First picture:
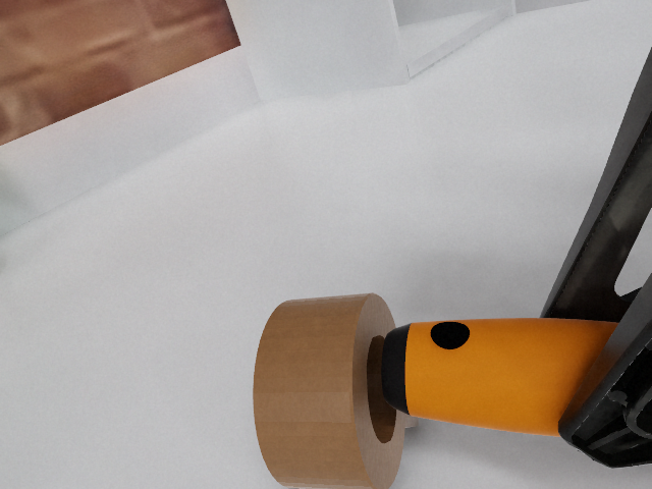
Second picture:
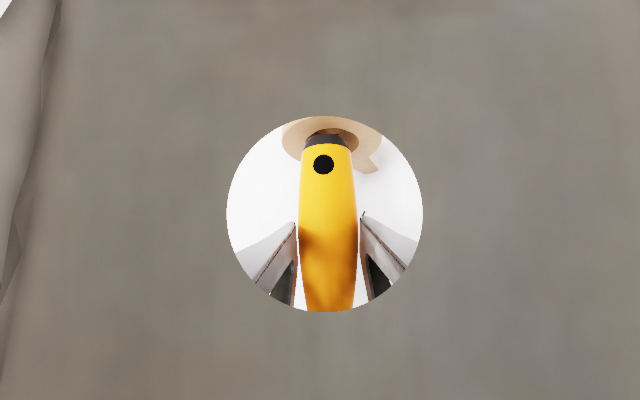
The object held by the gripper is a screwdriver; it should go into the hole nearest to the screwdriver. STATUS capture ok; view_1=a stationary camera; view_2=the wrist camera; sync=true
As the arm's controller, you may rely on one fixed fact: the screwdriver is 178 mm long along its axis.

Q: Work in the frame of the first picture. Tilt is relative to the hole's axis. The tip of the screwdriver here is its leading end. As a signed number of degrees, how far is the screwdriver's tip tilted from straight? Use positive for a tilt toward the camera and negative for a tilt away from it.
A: +4°

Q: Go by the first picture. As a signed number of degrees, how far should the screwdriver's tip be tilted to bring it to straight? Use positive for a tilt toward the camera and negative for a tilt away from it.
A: -4°

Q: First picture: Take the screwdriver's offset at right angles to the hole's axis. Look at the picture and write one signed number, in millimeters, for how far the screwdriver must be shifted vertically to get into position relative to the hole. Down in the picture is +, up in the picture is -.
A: +5 mm

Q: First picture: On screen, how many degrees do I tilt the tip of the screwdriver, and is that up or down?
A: 5°, down

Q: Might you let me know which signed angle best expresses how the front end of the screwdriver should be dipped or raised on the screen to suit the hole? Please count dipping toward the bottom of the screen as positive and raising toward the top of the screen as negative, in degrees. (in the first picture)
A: +5°

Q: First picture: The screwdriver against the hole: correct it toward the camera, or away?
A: away

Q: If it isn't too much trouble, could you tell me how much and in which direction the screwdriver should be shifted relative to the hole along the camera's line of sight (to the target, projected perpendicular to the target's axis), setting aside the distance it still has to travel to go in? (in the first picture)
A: 9 mm away from the camera

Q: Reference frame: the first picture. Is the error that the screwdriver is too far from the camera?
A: No
